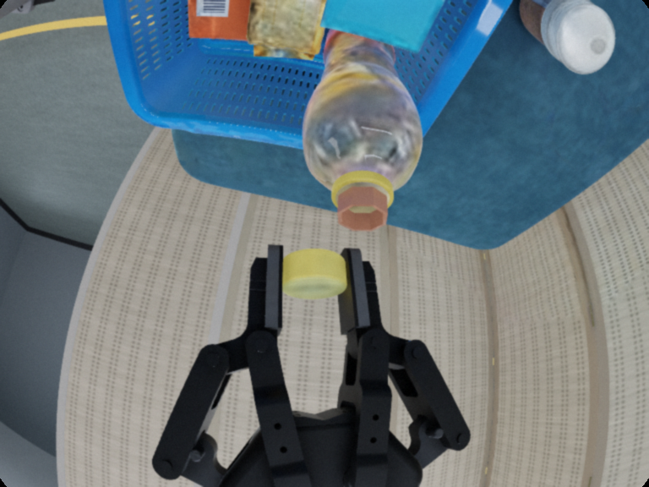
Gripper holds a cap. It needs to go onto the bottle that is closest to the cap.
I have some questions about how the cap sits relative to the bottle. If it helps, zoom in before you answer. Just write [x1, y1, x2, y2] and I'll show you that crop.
[220, 150, 420, 350]
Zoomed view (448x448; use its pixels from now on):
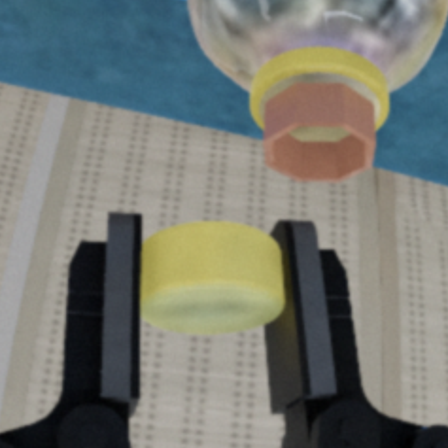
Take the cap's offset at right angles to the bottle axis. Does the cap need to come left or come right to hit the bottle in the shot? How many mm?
Right, 21 mm
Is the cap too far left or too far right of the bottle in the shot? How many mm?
Left, 21 mm
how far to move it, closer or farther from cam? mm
closer, 11 mm
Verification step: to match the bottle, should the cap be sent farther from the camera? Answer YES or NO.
NO
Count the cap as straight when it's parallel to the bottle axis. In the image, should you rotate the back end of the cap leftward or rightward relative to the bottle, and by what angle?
Leftward, 7°
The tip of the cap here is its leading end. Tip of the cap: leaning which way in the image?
Left
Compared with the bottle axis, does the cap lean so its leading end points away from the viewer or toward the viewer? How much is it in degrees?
Away, 1 degree
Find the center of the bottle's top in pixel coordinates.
(319, 154)
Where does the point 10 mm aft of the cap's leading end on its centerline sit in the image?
(210, 296)
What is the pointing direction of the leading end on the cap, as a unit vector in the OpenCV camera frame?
[-0.04, -0.88, 0.48]
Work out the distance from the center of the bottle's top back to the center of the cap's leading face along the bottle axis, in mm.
18 mm
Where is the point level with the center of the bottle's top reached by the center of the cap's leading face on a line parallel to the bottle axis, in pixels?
(216, 174)
